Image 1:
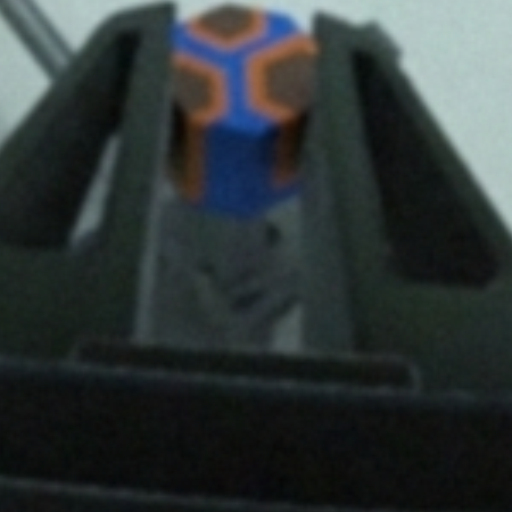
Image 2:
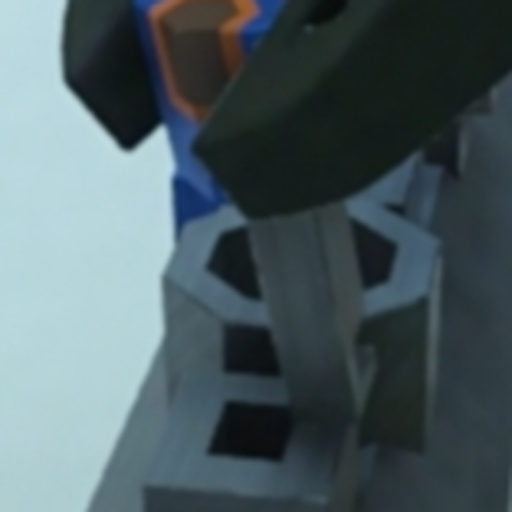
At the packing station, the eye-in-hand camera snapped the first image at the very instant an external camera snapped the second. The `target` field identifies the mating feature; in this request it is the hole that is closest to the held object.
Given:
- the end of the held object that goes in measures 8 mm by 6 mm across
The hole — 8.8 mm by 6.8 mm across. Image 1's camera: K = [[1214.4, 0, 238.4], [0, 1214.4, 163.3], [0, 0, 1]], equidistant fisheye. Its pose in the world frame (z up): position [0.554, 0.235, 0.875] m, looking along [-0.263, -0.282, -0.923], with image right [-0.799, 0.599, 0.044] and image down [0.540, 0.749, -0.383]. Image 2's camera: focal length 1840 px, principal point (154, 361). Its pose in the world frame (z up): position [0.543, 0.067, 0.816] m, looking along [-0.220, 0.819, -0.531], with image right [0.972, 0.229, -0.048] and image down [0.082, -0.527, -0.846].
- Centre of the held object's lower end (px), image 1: (223, 275)
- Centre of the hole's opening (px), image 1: (244, 226)
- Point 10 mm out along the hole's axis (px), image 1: (248, 199)
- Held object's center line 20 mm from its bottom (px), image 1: (230, 188)
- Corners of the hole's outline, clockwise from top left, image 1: (203, 215), (244, 186), (285, 237), (243, 266)
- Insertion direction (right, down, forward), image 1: [-0.04, 0.38, 0.92]
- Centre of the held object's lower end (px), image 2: (335, 395)
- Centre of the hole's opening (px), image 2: (253, 430)
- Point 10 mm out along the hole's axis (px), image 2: (250, 332)
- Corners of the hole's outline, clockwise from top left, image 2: (224, 399), (300, 406), (282, 463), (204, 455)
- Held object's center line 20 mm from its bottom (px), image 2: (297, 212)
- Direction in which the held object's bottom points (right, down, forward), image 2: [0.22, 0.75, 0.62]
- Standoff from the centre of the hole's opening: 1.7 mm
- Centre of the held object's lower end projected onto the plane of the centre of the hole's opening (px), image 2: (335, 410)
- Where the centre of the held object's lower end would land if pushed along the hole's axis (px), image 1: (223, 279)
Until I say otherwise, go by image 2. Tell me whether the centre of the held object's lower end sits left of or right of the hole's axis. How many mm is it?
7.2 mm right
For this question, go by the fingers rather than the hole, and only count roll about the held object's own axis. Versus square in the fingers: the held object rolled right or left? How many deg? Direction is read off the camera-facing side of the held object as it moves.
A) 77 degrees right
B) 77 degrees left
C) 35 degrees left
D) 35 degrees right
D
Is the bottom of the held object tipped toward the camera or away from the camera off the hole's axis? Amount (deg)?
8 degrees away
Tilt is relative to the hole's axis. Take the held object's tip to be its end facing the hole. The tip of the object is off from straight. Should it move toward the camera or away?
toward
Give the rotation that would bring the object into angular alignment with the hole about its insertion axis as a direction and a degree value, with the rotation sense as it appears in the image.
anticlockwise 5 deg
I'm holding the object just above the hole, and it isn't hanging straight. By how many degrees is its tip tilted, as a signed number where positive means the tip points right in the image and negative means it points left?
9°
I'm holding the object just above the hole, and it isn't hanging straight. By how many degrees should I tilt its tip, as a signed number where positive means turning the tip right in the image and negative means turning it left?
-9°
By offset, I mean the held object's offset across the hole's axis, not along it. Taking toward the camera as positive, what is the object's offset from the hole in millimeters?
-3.0 mm
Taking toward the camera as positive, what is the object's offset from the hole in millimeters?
-3.0 mm
